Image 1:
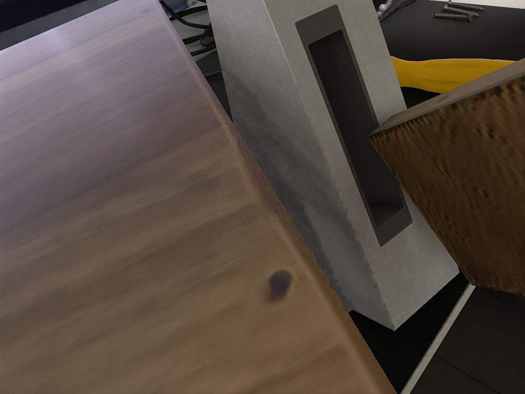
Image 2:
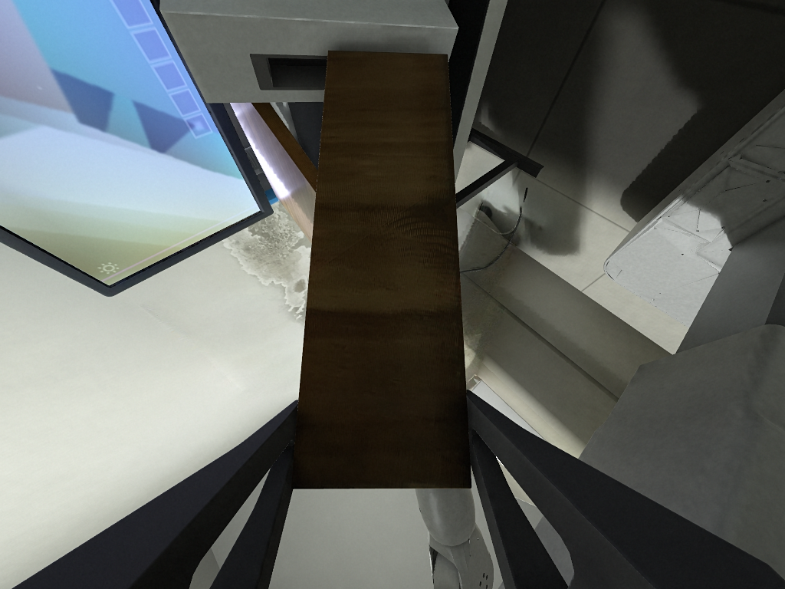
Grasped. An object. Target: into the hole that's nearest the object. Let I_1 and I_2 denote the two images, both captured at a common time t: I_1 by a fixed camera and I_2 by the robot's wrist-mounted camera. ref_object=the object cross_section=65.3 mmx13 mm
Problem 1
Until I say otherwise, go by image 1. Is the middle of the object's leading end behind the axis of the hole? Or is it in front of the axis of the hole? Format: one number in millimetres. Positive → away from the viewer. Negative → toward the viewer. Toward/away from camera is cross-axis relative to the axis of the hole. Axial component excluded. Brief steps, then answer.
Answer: Image 1: leading end at (432, 201), hole at (360, 133)
Image 2: leading end at (388, 64), hole at (329, 73)
Let g be the gap along the axis, d the offset away from image 1's camera, and s the offset downward in image 1
s ≈ 22.3 mm
In image 1 it looks 23.7 mm out along the axis: 0.65 g + 0.76 d - 0.09 s = 23.7
In image 2 it looks 1.8 mm out along the axis: 0.51 g - 0.64 d + 0.57 s = 1.8
Solving: g = 10.2 mm, d = 25.1 mm
=> 25.1

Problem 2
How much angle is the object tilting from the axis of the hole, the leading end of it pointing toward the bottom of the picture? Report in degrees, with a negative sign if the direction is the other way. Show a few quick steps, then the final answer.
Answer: Leading end at (432, 201)
30 mm back along its center line: (502, 197)
If it were straight, that would be at (518, 212)
The difference has a component of 15.0 px toward the top of the picture
At about 3.55 px/mm, that's 15.0 / 3.55 = 4.2 mm
Its back end leans asin(4.2 / 30) = 8° that way, so its leading end points toward the bottom of the picture
=> 8

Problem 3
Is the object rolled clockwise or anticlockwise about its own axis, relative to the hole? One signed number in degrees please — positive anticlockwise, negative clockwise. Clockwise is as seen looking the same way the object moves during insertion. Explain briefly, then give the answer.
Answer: Across its leading end, its midline runs from (379, 126) to (482, 273)
Matched to the hole, that would run from (389, 118) to (474, 281)
So it's rolled about 8° anticlockwise
=> 8

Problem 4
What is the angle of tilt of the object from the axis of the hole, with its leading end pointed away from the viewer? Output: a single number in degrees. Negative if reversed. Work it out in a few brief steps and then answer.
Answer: If it were straight, the object would be seen about 50° from end-on
It's seen about 37° from end-on
Its back end leans 50 - 37 = 13° toward the viewer, so its leading end points away from the viewer
=> 13

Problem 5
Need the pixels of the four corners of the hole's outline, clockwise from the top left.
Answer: (307, 45), (341, 28), (404, 207), (377, 227)

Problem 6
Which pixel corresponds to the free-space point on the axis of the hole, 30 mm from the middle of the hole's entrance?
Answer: (433, 128)

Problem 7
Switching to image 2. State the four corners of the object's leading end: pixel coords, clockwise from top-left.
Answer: (327, 49), (448, 53), (443, 78), (332, 75)

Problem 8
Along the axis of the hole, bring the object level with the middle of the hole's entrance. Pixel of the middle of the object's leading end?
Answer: (383, 53)

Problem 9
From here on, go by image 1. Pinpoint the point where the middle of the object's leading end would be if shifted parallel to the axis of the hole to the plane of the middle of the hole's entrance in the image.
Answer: (409, 198)

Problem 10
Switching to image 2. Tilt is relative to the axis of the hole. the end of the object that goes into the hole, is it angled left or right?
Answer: right
